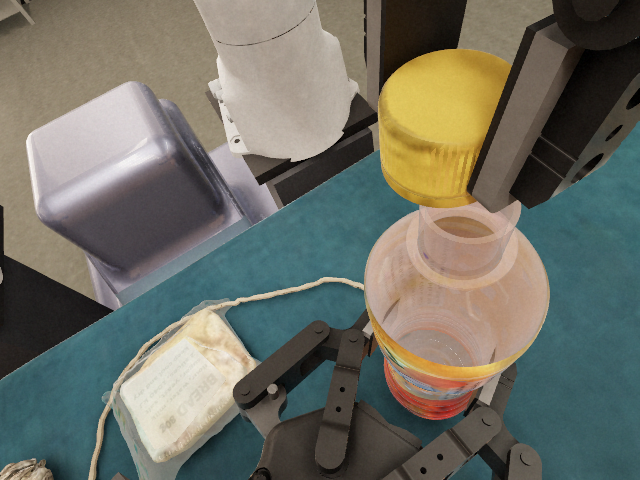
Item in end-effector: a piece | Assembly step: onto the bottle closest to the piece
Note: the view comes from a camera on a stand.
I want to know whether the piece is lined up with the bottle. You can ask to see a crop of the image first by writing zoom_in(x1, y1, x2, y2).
zoom_in(300, 40, 590, 330)
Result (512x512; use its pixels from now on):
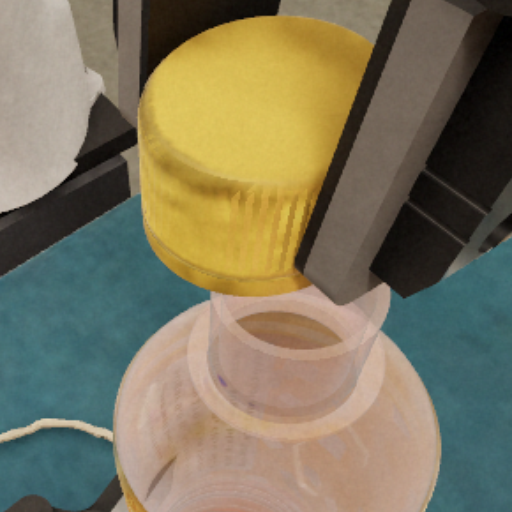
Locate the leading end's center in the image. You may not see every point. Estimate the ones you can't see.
(250, 208)
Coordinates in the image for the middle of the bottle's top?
(297, 287)
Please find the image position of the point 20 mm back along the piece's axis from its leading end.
(266, 92)
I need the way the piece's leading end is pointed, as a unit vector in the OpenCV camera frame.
[0.19, 0.48, 0.85]
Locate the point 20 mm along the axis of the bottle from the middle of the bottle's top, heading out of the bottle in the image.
(321, 193)
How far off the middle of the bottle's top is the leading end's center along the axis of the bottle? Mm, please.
11.1 mm
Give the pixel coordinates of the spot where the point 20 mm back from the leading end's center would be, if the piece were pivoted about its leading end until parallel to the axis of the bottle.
(265, 90)
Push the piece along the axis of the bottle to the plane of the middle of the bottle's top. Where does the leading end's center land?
(244, 256)
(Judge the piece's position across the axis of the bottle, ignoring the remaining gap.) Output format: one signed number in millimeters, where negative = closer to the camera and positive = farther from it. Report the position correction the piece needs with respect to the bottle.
-4.6
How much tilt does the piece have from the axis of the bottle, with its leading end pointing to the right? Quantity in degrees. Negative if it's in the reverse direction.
-0.4
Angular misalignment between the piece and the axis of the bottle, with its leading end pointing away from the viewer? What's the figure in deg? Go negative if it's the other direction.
1.2
